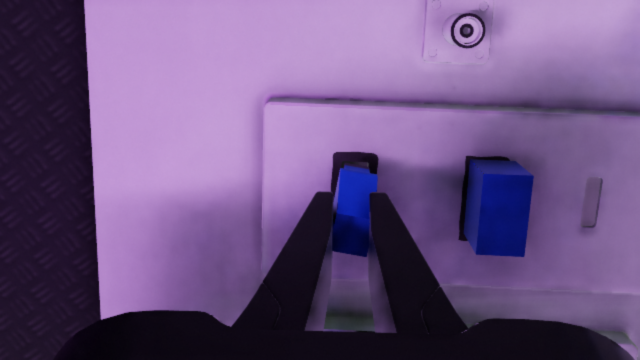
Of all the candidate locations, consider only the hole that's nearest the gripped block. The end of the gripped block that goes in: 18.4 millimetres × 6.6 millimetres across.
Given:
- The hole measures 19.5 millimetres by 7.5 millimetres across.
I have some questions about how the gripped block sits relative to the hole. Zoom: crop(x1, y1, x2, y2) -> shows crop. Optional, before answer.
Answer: crop(290, 140, 420, 270)
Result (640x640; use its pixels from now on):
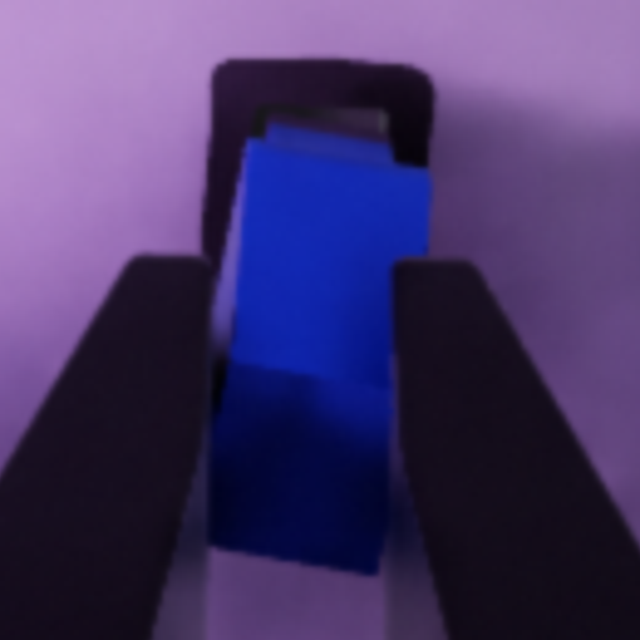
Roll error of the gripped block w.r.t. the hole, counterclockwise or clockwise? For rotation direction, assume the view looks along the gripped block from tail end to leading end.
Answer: Clockwise
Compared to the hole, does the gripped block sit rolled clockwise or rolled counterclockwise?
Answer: Clockwise
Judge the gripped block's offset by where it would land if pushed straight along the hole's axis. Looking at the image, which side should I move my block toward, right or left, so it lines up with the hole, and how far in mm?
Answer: Right, 0.8 mm
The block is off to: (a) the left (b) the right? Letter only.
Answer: a
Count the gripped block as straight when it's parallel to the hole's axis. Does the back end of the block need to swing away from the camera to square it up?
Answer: No
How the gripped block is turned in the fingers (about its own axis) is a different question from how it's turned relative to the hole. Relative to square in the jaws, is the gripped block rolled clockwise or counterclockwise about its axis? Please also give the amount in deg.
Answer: Clockwise, 10 degrees
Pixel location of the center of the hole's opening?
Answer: [312, 276]
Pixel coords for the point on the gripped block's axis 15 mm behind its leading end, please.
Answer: [300, 382]
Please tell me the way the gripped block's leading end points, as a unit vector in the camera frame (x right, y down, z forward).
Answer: [0.03, -0.33, 0.94]
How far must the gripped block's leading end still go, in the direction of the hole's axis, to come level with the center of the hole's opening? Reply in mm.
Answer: 1.7 mm
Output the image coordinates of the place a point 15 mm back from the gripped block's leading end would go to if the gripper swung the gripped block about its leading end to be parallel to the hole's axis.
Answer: [299, 358]
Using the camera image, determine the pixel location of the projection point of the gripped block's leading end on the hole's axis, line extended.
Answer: [312, 284]
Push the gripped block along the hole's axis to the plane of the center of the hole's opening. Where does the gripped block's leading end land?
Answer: [297, 269]
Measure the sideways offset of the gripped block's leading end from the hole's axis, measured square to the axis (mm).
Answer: 0.9 mm
